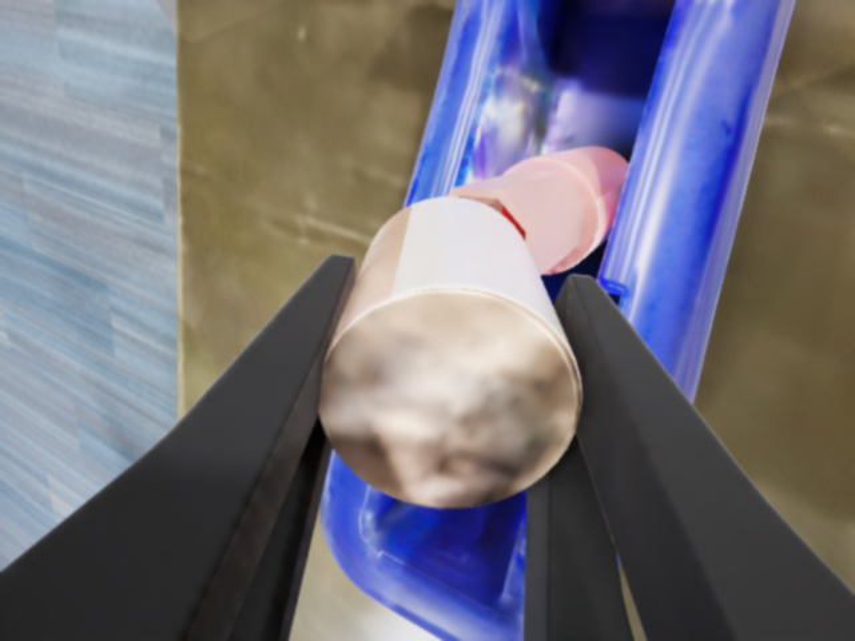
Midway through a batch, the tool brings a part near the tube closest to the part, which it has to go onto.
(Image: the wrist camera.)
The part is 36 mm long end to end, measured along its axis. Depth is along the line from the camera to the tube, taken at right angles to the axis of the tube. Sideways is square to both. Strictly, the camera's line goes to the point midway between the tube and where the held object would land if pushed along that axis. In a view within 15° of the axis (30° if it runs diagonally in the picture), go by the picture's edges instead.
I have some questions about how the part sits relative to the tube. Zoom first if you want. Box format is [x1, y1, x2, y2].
[160, 60, 670, 570]
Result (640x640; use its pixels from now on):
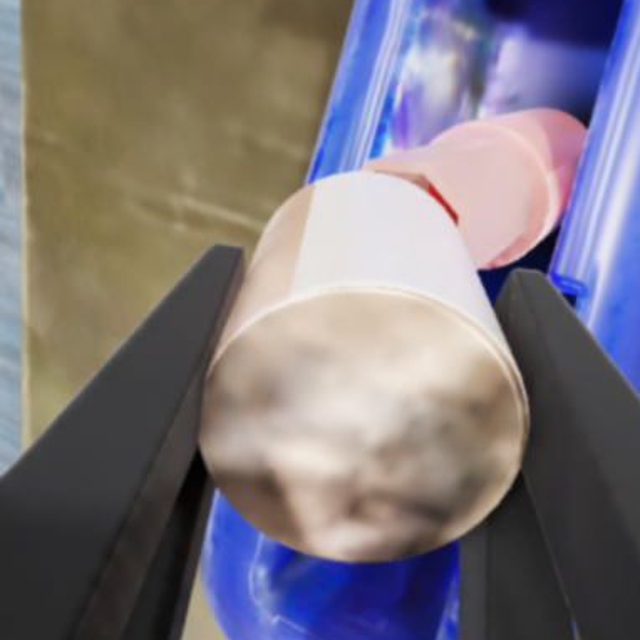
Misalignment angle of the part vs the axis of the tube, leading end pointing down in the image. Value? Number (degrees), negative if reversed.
-18
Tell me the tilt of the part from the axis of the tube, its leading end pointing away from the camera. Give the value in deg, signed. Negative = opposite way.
21
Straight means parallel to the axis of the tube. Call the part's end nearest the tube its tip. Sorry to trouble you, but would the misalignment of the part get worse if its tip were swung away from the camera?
Yes
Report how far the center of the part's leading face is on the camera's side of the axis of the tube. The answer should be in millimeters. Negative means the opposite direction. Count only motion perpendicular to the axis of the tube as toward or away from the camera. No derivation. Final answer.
-2.5
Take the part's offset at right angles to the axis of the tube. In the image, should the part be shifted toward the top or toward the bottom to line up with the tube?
Toward the top
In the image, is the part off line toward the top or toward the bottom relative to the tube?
Toward the bottom
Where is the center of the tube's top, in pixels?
(396, 236)
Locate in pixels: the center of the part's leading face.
(360, 274)
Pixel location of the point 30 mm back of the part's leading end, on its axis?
(361, 401)
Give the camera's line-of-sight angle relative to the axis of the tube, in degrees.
27 deg
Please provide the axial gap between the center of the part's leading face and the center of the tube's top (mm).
8.2 mm
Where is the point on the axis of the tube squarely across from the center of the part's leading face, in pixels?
(368, 250)
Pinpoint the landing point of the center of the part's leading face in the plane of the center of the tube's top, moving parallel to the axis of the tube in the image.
(388, 259)
